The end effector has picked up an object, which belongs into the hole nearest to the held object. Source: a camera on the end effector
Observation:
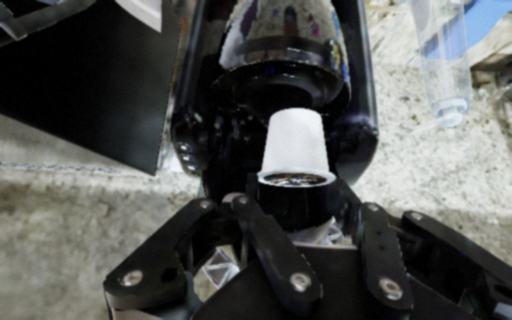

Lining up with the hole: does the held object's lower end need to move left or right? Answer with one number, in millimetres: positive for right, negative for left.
-12
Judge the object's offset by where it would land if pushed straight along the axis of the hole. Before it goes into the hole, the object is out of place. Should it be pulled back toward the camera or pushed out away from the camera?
Pulled back
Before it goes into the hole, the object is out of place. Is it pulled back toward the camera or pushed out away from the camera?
Pushed out
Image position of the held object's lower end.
(295, 120)
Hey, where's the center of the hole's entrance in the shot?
(278, 101)
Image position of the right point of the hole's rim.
(312, 102)
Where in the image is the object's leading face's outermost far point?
(294, 130)
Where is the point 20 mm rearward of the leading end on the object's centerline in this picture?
(295, 146)
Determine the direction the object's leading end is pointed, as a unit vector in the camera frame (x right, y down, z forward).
[0.05, -0.96, 0.27]
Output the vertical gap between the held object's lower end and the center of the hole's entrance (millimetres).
10 mm
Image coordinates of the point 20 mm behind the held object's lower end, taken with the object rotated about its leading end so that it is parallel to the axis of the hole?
(294, 147)
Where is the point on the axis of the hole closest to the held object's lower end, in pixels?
(277, 115)
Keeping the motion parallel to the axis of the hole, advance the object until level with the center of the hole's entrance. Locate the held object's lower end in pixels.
(295, 107)
